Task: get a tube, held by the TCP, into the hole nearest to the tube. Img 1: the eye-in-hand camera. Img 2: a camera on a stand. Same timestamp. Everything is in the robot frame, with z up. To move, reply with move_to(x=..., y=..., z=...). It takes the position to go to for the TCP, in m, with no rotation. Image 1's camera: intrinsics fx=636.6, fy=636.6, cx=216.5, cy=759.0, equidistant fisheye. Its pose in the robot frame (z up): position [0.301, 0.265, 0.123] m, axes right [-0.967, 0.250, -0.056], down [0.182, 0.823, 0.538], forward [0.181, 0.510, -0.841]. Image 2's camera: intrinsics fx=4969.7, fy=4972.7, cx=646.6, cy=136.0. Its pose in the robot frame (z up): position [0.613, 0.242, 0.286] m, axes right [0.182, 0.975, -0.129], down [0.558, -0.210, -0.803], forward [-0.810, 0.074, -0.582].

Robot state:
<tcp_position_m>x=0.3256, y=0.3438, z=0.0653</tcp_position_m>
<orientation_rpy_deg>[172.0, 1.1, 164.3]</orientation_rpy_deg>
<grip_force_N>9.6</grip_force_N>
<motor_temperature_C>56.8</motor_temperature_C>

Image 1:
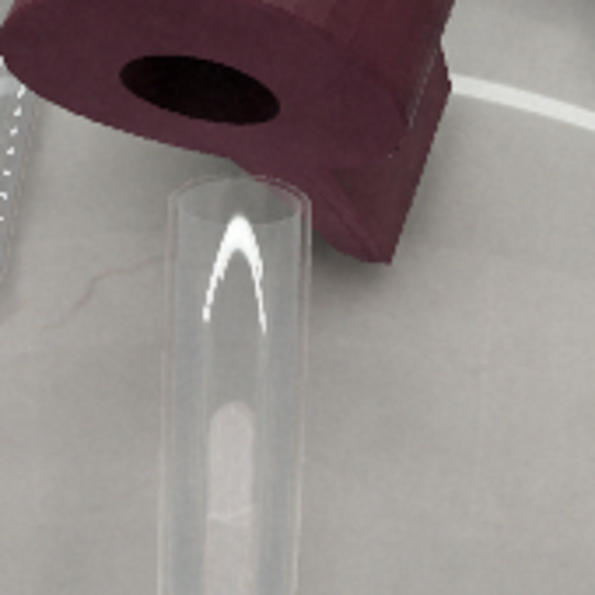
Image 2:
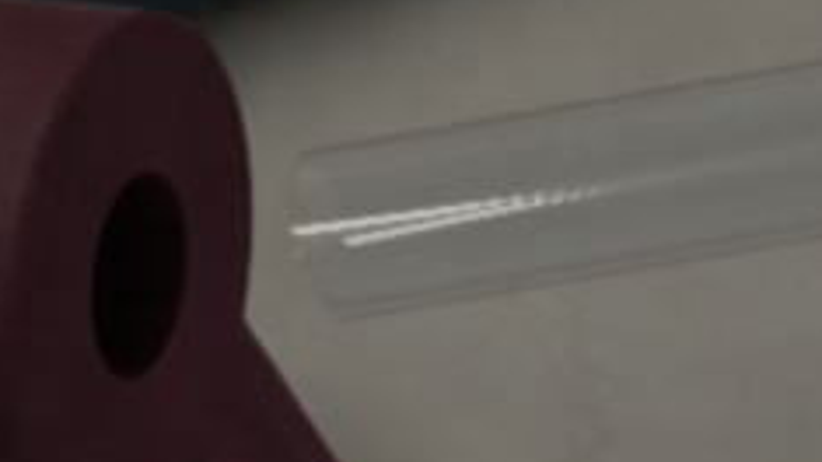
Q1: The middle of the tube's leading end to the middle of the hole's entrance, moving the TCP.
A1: move_to(x=0.3260, y=0.3297, z=0.0657)
